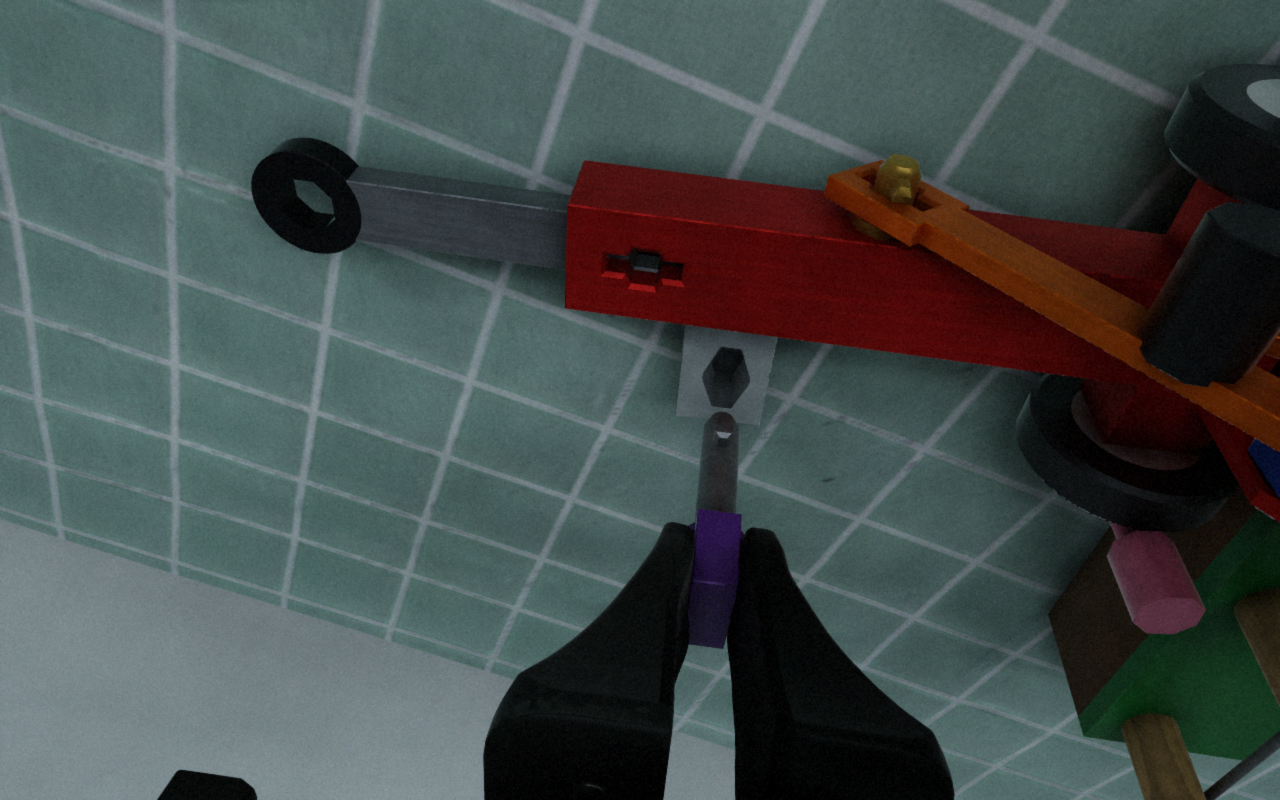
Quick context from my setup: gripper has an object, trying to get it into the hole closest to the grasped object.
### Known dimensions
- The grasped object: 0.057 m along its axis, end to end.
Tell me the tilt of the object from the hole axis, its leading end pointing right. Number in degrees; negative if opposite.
0

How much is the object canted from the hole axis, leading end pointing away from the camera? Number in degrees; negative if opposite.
-3

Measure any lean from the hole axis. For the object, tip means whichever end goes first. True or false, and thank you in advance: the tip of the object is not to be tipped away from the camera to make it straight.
False

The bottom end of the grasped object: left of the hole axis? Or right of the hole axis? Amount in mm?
Left, 0.3 mm

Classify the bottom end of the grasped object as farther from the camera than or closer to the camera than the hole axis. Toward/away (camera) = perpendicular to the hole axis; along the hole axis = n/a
Closer

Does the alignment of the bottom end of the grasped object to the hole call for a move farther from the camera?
Yes
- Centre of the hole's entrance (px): (726, 378)
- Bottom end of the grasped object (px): (722, 415)
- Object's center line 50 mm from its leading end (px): (710, 588)
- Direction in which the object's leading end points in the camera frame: [0.12, -0.70, 0.71]
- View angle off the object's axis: 45°
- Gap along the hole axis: 17.0 mm
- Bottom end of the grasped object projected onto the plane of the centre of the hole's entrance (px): (725, 372)
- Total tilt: 3°
